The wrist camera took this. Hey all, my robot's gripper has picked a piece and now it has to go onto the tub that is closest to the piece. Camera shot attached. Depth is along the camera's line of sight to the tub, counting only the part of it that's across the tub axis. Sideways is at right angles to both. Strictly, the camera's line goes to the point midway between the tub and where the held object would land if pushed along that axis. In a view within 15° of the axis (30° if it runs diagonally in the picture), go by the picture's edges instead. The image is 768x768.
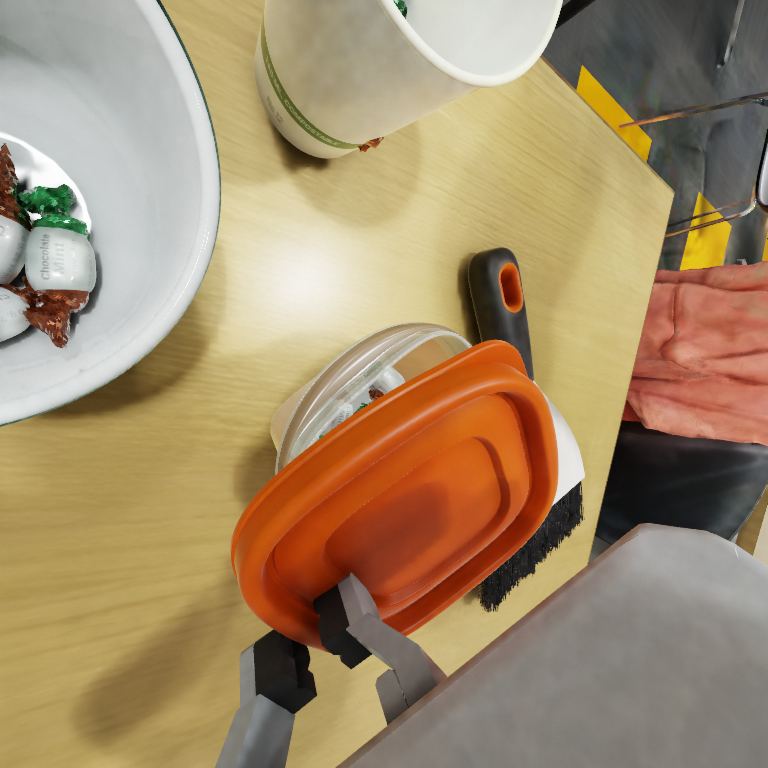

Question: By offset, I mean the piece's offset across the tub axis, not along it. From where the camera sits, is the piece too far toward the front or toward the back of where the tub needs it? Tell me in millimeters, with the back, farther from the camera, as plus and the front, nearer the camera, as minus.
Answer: -18.5 mm

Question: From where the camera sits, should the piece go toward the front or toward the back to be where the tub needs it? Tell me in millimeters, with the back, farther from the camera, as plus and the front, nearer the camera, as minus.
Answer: +18.5 mm

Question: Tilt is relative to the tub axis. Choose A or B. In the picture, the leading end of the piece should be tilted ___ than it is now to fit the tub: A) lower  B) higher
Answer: A

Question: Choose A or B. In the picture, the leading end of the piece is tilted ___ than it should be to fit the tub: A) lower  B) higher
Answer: B

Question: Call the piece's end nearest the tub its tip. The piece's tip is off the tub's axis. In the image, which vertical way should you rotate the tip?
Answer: Down

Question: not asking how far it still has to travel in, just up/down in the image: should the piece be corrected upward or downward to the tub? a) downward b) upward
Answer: b
